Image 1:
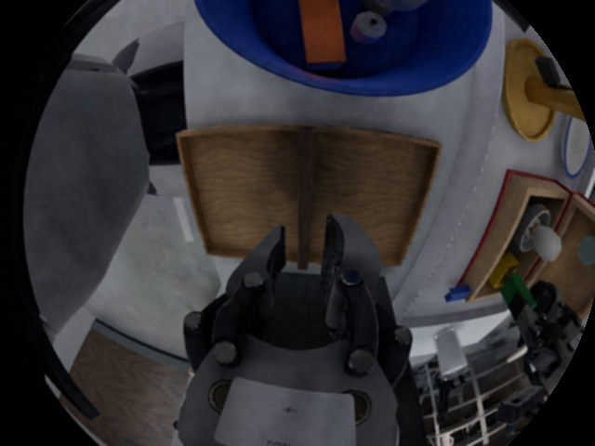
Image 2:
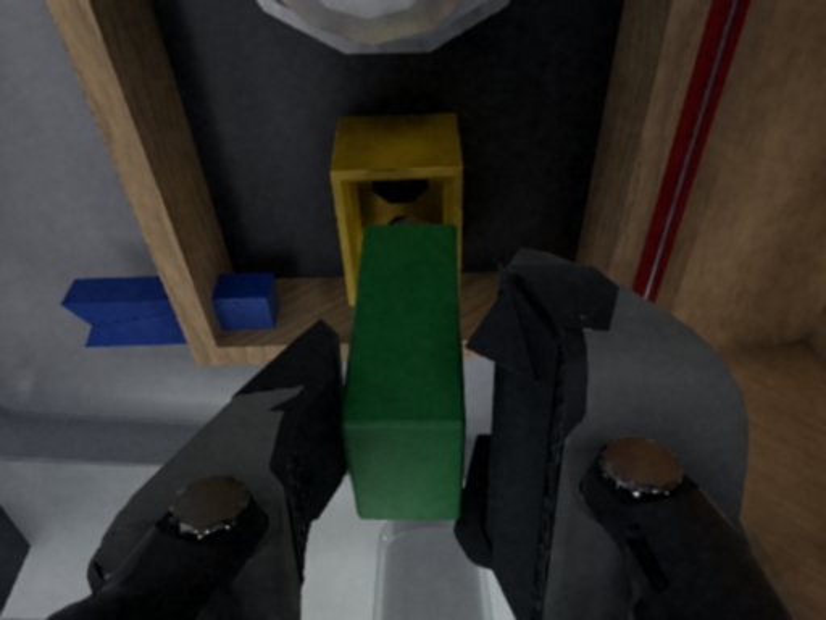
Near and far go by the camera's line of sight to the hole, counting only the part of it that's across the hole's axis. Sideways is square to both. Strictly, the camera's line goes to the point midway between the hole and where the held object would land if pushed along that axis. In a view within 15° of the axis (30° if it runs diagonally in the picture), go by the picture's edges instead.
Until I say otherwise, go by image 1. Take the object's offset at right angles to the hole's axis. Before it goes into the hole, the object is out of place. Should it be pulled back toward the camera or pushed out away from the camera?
Pulled back
